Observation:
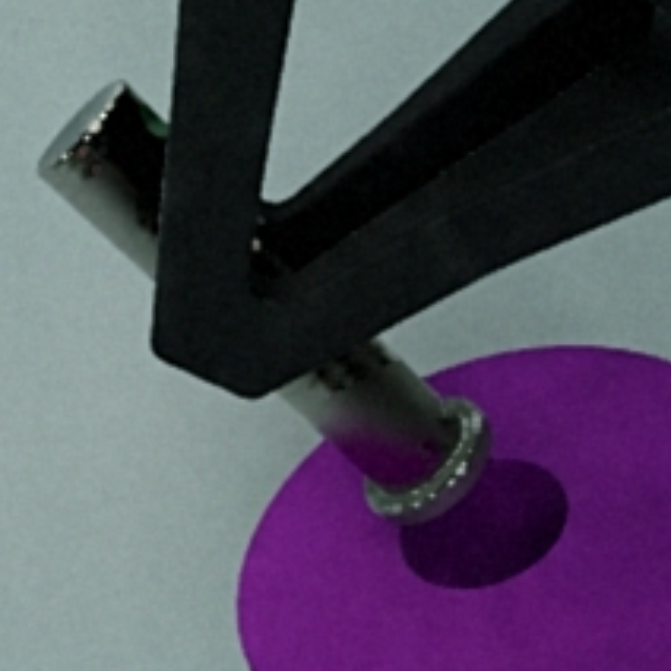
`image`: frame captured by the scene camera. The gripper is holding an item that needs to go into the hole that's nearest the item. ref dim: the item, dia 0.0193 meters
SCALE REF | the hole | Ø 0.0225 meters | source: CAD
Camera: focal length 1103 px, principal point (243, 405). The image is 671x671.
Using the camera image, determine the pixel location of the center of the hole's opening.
(481, 521)
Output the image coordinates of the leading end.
(434, 467)
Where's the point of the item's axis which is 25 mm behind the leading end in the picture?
(312, 350)
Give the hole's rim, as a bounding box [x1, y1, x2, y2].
[399, 459, 568, 589]
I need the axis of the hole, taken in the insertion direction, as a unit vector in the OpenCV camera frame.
[0.43, 0.73, 0.53]
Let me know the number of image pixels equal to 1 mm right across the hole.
7.8
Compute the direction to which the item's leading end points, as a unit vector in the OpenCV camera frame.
[0.68, 0.60, 0.42]
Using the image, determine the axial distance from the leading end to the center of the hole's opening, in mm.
5
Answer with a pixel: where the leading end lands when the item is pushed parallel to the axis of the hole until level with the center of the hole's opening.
(446, 491)
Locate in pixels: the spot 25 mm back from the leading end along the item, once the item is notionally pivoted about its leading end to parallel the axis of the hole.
(365, 323)
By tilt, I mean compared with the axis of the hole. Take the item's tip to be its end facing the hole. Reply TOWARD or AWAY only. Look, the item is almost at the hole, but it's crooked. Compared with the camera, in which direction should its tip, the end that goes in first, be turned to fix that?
AWAY
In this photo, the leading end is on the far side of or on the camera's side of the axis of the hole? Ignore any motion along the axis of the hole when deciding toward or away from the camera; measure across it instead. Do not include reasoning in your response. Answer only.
far side
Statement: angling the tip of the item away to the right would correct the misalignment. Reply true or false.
false
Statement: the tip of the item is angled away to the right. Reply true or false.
true
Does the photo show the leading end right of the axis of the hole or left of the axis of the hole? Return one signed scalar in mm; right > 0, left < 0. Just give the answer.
-3
